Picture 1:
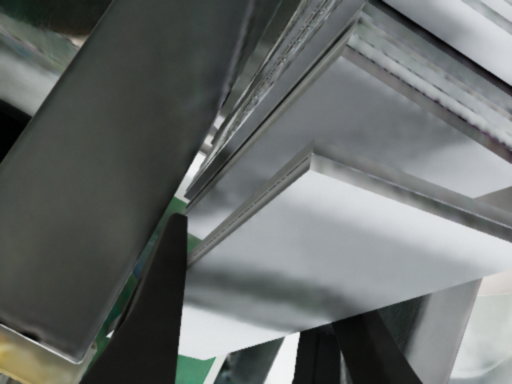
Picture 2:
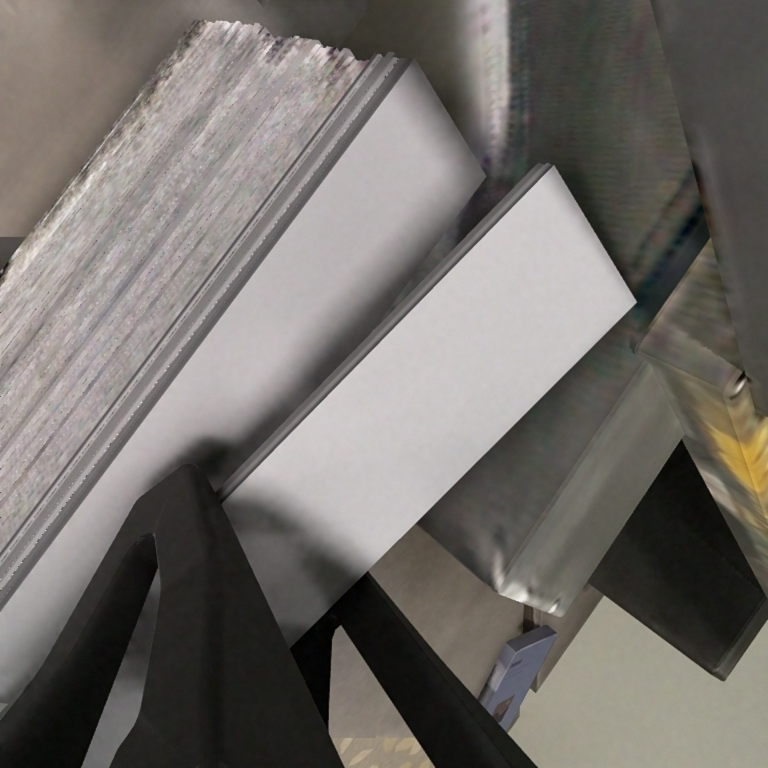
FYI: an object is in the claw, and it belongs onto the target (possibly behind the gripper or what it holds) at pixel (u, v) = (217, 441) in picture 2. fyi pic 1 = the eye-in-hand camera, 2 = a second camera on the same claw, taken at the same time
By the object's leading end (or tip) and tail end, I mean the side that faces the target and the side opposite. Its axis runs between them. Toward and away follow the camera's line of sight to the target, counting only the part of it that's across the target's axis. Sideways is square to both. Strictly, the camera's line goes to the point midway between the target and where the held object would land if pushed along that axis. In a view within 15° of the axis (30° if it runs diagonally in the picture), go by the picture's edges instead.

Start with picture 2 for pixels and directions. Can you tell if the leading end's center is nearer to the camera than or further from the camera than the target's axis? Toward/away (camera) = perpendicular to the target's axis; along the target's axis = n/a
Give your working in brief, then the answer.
Picture 2: leading end at (292, 528), target at (217, 441)
Picture 1: leading end at (232, 297), target at (287, 206)
Let g be the gap along the axis, d the offset away from picture 2's camera, and s the offset to the right in picture 2
s ≈ -1.4 mm
In picture 2 it looks 21.4 mm out along the axis: 0.68 g + 0.74 d + 0.01 s = 21.4
In picture 1 it looks 25.6 mm out along the axis: 0.94 g - 0.15 d + 0.3 s = 25.6
Solving: g = 28.2 mm, d = 3.1 mm
=> Further
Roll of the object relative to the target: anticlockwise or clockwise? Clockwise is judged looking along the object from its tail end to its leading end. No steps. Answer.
Clockwise
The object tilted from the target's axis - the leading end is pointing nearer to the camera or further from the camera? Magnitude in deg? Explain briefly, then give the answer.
Leading end at (292, 528)
10 mm back along its center line: (309, 563)
If it were straight, that would be at (323, 560)
The difference has a component of 6.0 px nearer to the camera
At about 3.26 px/mm, that's 6.0 / 3.26 = 1.8 mm
Its tail end leans asin(1.8 / 10) = 10° that way, so its leading end points further from the camera
=> Further, 10°
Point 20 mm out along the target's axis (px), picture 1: (254, 274)
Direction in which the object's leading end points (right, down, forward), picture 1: [0.17, -0.89, 0.43]
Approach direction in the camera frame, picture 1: [0.43, -0.84, 0.33]
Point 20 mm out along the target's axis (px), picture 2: (267, 491)
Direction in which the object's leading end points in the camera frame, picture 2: [-0.40, -0.45, 0.80]
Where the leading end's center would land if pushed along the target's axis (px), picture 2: (221, 454)
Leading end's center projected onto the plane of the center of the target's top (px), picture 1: (281, 199)
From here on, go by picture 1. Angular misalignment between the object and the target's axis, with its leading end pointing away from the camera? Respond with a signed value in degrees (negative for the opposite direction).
6
